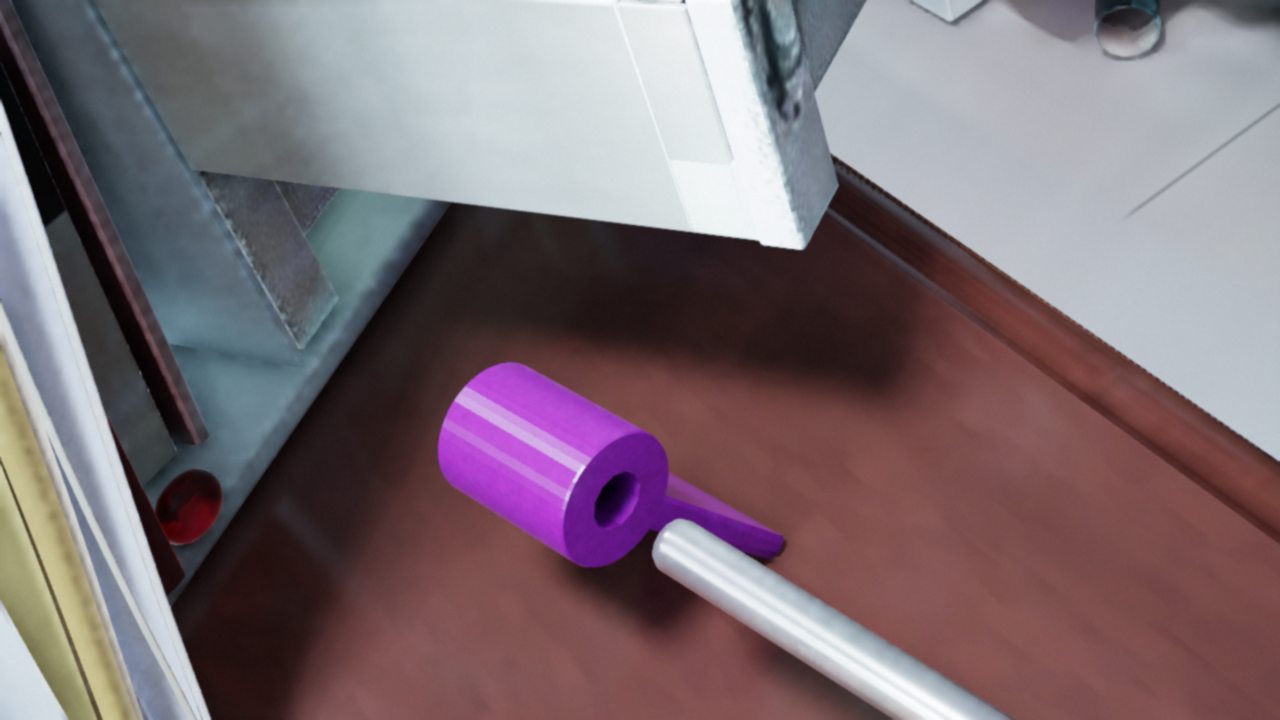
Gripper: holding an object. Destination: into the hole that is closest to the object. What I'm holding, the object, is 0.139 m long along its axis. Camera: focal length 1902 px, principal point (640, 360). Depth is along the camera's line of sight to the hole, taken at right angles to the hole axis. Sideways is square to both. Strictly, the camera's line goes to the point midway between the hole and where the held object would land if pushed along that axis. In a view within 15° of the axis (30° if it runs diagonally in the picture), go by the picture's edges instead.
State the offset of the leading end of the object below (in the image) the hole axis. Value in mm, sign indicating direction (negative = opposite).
1.5

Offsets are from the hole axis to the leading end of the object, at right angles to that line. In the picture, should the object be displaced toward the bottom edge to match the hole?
No

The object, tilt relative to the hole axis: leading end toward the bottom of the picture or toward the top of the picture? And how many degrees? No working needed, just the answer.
1° up

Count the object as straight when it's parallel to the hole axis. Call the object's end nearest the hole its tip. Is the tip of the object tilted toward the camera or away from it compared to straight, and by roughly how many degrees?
Toward the camera, 7°

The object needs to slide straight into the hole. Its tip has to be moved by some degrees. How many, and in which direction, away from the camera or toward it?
7 degrees, away from the camera.

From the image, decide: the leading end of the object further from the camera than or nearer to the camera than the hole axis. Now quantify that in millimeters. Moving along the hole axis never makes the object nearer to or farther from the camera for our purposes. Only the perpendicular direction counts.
1.2 mm nearer

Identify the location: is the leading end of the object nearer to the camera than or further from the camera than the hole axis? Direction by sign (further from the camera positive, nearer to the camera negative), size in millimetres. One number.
-1.2

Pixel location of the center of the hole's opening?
(617, 500)

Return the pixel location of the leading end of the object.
(664, 538)

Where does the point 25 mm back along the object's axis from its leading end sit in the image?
(778, 610)

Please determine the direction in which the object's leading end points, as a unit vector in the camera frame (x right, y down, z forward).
[-0.74, -0.42, 0.52]

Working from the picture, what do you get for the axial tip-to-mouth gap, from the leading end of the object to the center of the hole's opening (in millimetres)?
13.5

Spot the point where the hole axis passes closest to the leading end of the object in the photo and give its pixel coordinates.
(671, 533)

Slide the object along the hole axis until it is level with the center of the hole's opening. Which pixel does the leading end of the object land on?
(609, 506)
